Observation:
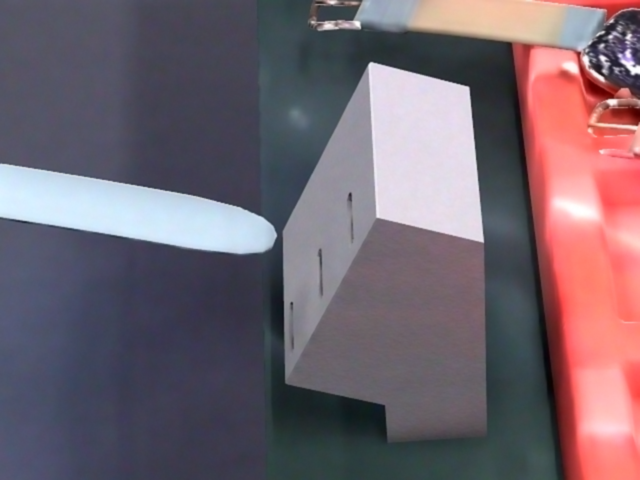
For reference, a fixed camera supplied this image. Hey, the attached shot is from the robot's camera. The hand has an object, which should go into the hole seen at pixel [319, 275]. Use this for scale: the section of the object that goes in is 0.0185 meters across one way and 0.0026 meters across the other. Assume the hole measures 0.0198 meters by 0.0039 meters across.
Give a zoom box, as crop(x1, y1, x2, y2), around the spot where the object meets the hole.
crop(70, 100, 370, 400)
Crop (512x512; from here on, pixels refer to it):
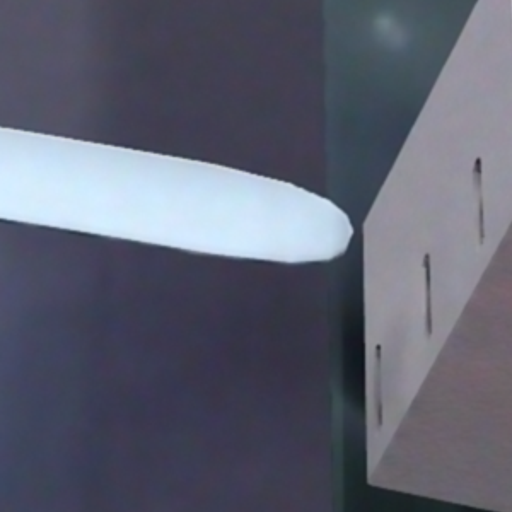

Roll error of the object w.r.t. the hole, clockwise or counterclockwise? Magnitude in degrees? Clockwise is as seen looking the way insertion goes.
counterclockwise, 1°

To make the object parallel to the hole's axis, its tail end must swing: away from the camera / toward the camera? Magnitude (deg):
toward, 3°

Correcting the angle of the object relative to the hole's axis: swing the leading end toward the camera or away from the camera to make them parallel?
away

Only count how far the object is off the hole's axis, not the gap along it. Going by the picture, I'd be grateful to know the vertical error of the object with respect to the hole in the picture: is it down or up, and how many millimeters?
Up, 8 mm

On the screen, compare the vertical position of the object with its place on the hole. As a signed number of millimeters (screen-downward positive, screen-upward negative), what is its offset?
-8 mm

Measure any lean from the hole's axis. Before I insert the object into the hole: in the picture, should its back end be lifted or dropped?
Lifted

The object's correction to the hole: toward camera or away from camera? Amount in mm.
Toward camera, 7 mm.

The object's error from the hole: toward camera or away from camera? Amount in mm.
Away from camera, 7 mm.
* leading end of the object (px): (351, 235)
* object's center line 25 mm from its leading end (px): (204, 210)
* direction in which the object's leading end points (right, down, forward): [0.96, 0.17, 0.22]
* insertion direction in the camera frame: [0.94, 0.22, 0.27]
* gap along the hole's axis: 13 mm
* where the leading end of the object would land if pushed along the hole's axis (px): (424, 252)
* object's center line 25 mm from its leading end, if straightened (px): (207, 202)
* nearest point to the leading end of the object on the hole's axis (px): (351, 283)
